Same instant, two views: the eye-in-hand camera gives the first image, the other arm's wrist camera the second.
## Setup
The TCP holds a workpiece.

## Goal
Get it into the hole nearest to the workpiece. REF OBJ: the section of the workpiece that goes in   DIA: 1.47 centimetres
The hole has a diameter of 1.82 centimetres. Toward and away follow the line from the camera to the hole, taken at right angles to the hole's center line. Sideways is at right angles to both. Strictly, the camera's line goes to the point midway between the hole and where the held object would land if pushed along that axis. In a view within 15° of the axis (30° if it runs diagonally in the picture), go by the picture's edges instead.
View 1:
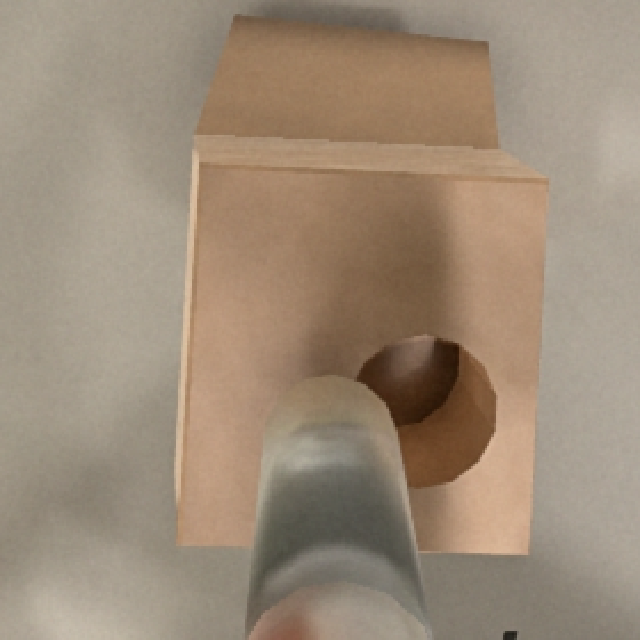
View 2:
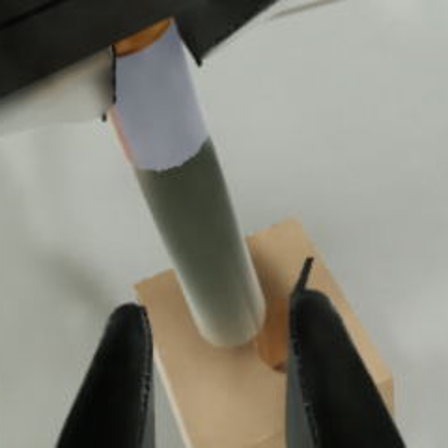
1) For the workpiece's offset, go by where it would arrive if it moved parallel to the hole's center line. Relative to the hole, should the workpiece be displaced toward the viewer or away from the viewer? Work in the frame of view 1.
Away from the viewer
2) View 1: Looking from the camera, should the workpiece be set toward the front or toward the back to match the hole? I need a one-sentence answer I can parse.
It should be set toward the back.
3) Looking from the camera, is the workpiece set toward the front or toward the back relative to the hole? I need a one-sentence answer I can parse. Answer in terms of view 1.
It is set toward the front.
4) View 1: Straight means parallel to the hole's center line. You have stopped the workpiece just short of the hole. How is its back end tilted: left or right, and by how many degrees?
Left, 5°
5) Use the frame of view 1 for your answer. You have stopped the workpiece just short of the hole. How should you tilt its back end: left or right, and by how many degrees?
Right, 5°
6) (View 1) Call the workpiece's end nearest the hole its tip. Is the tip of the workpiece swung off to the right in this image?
Yes.
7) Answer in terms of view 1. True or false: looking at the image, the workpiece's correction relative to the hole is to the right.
True
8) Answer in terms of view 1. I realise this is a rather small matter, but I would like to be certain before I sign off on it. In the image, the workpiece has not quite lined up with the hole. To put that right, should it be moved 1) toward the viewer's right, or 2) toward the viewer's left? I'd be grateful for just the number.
1
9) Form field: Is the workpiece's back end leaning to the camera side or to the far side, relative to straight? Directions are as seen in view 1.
The back end leans 2° to the camera side.
